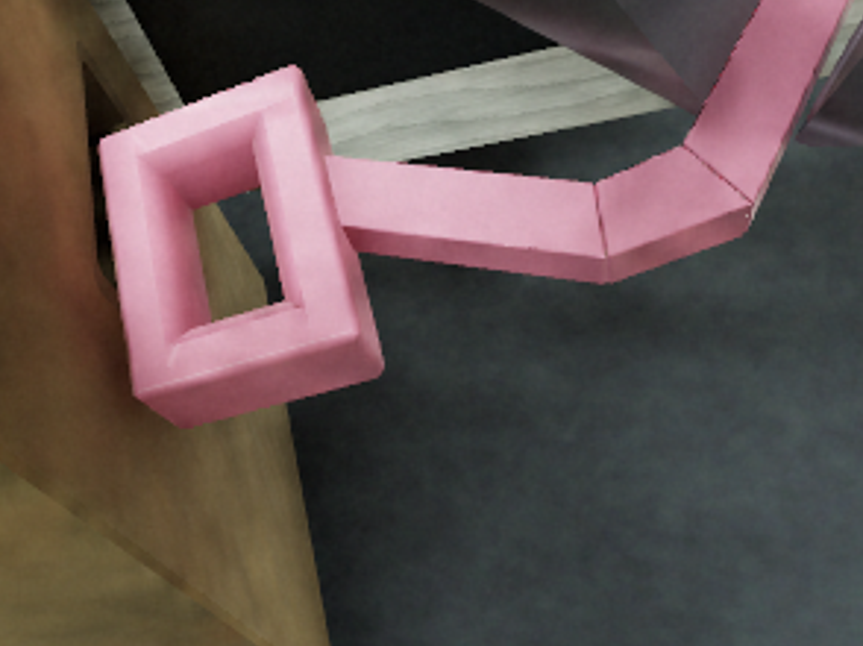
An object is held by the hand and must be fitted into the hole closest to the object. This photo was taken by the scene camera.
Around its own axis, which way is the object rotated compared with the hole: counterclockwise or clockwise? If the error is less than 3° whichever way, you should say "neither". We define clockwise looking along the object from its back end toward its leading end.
counterclockwise
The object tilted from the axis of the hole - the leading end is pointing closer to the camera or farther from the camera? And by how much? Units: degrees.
0.3° farther
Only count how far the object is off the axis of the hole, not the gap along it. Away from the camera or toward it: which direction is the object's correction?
Away from the camera.
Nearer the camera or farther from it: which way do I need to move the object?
Farther from it.
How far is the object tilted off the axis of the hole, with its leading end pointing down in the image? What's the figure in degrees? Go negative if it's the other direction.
-1.0
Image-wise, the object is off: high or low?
Low
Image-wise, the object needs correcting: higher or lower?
Higher
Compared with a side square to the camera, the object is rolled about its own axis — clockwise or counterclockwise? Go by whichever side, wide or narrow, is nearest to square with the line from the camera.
clockwise
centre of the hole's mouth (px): (115, 189)
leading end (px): (134, 284)
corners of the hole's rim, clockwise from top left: (81, 55), (129, 126), (151, 331), (98, 269)
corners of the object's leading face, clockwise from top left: (93, 135), (138, 188), (177, 434), (130, 402)
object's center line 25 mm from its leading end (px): (373, 206)
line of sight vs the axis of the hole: 73.5°
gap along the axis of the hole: 0.002 m
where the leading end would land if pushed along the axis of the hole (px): (120, 289)
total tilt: 1.1°
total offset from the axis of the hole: 0.015 m
